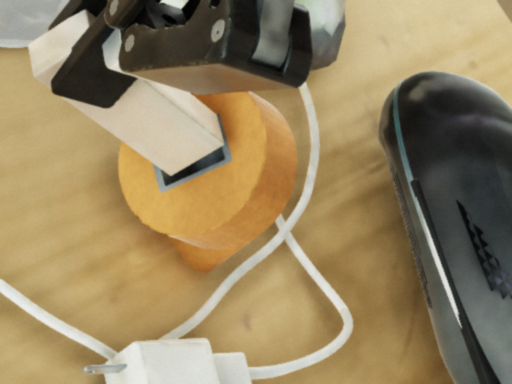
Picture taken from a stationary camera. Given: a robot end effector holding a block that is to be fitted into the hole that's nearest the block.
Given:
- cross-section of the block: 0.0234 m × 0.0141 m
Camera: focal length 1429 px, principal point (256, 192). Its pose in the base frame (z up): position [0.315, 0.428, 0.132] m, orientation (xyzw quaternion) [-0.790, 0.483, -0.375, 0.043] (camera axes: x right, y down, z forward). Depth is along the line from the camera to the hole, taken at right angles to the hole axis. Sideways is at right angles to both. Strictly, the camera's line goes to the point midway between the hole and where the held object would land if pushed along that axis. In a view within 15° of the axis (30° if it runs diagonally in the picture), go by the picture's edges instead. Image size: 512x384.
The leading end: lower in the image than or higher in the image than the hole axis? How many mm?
3 mm higher
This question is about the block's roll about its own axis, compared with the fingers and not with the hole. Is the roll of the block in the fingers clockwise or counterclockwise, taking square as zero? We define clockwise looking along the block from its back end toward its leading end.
counterclockwise
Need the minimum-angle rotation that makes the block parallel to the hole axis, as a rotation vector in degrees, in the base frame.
[6, -4, 12]
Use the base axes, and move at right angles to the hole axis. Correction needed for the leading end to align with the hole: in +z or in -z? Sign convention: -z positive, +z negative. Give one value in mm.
4
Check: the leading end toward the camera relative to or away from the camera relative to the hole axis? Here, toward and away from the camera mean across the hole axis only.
toward
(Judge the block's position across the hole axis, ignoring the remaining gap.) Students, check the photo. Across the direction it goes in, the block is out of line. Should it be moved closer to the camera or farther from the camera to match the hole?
Farther
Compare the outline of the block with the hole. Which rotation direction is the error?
Counterclockwise
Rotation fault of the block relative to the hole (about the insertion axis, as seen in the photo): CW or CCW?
CCW
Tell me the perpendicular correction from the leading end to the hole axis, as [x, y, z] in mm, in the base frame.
[-0.8, 2.3, -4.3]
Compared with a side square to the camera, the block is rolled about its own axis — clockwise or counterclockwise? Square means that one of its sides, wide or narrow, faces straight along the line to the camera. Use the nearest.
clockwise
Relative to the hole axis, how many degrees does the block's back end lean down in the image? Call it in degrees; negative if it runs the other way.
-7.7
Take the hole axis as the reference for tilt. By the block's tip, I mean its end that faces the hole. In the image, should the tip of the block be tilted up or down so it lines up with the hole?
up
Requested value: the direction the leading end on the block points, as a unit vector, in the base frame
[0.31, -0.85, -0.42]
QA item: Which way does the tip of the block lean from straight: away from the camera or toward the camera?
The tip leans 11.9° toward the camera.
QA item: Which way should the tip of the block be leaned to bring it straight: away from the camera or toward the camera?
The tip should be leaned 11.9° away from the camera.
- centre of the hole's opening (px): (189, 153)
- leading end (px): (193, 145)
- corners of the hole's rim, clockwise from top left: (154, 147), (214, 119), (225, 159), (165, 186)
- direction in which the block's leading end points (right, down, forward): [0.53, 0.41, 0.75]
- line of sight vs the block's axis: 44.7°
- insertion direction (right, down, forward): [0.44, 0.21, 0.87]
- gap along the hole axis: 6 mm
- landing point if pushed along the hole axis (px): (201, 149)
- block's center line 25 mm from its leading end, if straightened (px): (158, 127)
